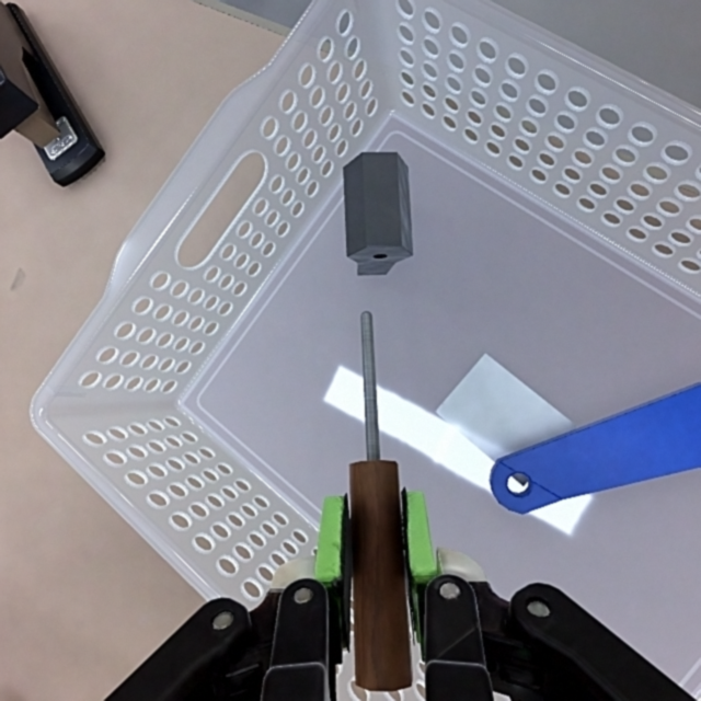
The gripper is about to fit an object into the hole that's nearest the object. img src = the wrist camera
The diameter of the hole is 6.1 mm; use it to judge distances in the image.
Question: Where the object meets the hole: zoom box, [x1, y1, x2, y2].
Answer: [290, 200, 450, 360]
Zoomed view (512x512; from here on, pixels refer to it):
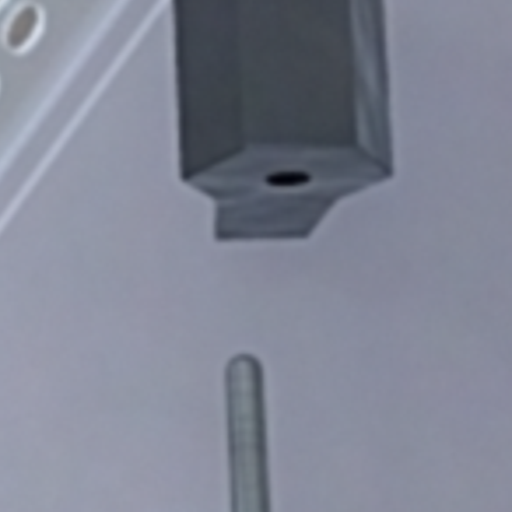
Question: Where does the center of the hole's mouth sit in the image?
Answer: (287, 179)
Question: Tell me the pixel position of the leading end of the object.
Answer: (243, 355)
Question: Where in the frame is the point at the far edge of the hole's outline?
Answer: (287, 186)
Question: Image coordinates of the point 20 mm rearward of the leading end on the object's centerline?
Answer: (250, 498)
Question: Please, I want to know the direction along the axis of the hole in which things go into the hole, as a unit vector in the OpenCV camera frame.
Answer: [-0.04, -0.99, 0.10]
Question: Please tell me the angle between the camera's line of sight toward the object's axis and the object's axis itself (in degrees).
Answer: 63°
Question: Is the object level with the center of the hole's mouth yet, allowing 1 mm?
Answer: No
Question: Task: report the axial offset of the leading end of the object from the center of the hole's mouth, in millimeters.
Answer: 24 mm
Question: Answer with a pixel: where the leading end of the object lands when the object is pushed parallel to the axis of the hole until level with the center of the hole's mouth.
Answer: (235, 178)
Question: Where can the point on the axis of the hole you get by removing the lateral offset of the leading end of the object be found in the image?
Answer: (296, 355)
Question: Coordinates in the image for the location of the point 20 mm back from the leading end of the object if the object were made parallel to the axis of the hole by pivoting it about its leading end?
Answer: (250, 509)
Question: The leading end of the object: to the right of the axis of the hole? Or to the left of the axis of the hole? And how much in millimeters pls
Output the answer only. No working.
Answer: Left, 7 mm
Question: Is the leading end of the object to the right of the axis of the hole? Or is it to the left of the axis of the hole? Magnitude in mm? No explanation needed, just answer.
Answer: Left, 7 mm
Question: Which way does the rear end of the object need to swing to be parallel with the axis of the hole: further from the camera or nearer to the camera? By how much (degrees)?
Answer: Further, 17°
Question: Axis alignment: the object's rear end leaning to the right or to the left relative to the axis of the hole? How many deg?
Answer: Right, 1°
